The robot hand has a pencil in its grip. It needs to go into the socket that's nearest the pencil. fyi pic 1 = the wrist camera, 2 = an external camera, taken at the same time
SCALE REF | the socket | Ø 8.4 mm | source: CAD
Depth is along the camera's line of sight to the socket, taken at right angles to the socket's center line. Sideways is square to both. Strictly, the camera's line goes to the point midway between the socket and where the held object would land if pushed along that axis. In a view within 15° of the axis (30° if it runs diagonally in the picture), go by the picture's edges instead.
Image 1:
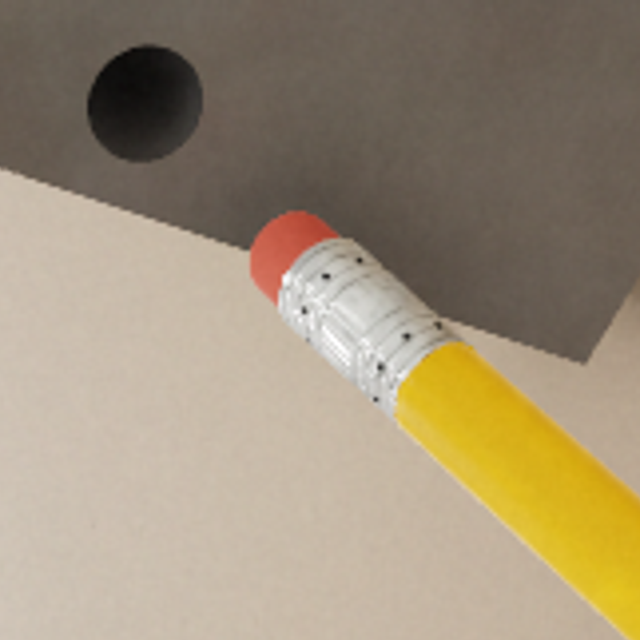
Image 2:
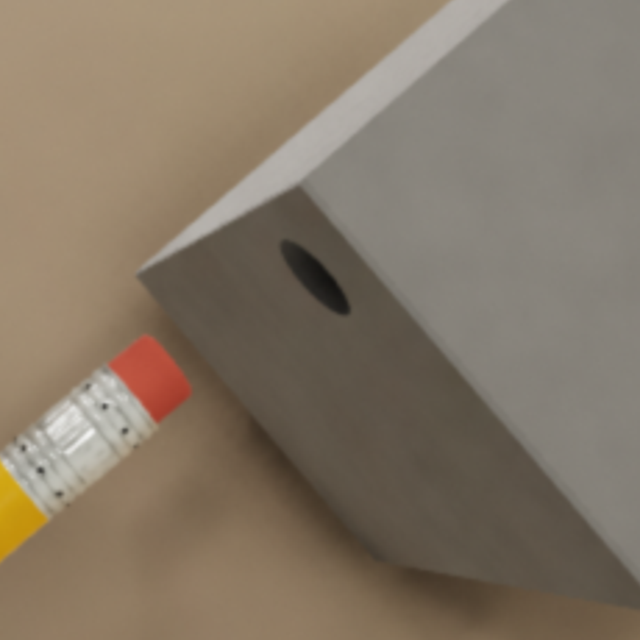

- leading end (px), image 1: (283,249)
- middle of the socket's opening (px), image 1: (146,105)
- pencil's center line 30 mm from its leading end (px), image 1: (570,510)
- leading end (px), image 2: (171,361)
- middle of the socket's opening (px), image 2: (314,277)
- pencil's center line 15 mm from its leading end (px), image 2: (38,473)
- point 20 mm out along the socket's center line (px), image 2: (141,431)
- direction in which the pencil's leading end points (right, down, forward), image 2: [0.77, -0.63, 0.10]
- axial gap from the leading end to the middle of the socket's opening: 13 mm
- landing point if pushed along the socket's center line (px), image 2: (282,263)
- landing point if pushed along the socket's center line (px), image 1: (188,155)
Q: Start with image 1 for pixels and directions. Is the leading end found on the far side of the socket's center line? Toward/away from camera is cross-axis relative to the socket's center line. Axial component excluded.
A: yes
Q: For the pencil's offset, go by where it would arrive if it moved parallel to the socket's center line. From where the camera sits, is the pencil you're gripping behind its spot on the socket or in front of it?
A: Behind
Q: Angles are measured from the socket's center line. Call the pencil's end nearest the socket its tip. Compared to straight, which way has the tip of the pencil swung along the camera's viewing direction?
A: Toward the camera
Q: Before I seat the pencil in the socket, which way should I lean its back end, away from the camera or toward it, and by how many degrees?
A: Toward the camera, by 6.6 degrees.
